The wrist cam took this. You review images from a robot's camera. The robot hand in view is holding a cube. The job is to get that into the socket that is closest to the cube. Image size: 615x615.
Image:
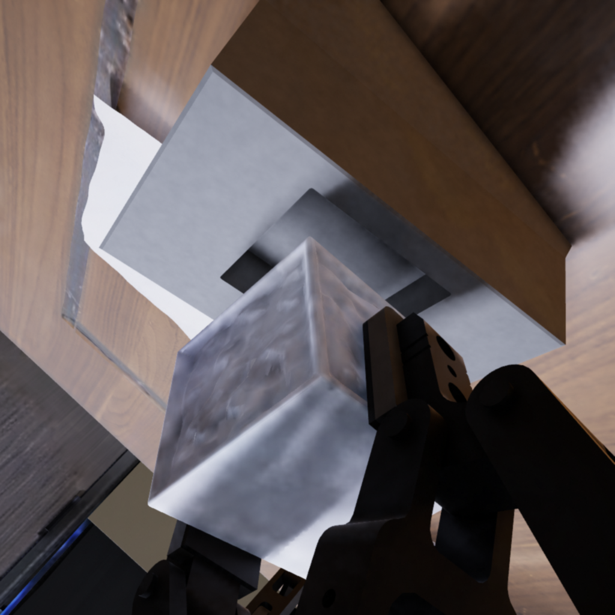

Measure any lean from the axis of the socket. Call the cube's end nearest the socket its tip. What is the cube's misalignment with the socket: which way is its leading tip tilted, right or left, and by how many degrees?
Left, 15 degrees
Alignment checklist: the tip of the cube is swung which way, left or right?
left
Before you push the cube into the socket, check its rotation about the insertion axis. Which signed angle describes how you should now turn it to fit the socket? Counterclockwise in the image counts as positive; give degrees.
+9°
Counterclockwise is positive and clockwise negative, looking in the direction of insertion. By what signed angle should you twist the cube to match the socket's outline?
+9°
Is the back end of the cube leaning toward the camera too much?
Yes
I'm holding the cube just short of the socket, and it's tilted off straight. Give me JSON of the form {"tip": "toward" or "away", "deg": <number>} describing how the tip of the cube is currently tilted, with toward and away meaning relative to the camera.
{"tip": "away", "deg": 17}
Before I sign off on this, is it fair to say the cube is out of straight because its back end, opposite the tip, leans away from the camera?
No
